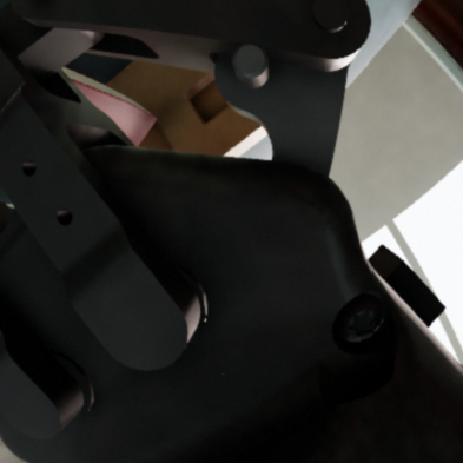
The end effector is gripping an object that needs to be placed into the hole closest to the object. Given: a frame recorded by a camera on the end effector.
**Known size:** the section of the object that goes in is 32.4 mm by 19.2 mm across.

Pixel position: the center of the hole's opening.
(139, 151)
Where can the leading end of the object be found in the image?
(129, 133)
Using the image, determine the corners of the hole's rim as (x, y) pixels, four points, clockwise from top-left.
(108, 153), (154, 117), (173, 149), (125, 184)
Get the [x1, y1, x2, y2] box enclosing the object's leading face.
[102, 100, 158, 165]
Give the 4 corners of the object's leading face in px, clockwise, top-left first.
(134, 100), (158, 118), (123, 165), (102, 146)
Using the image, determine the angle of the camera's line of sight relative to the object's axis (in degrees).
31 degrees
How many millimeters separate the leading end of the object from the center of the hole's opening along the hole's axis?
19.9 mm
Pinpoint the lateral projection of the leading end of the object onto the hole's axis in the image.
(123, 145)
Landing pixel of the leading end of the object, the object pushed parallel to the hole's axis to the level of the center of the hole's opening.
(145, 140)
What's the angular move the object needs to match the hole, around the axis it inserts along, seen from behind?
18 degrees clockwise
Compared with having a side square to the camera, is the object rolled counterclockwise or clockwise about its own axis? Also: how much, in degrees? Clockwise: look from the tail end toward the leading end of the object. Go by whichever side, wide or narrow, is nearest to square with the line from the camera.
clockwise, 15 degrees
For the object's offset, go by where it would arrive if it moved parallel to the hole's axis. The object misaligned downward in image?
No
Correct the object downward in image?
Yes
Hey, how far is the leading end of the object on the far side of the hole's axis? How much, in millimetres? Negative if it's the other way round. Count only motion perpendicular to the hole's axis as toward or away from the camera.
-0.8
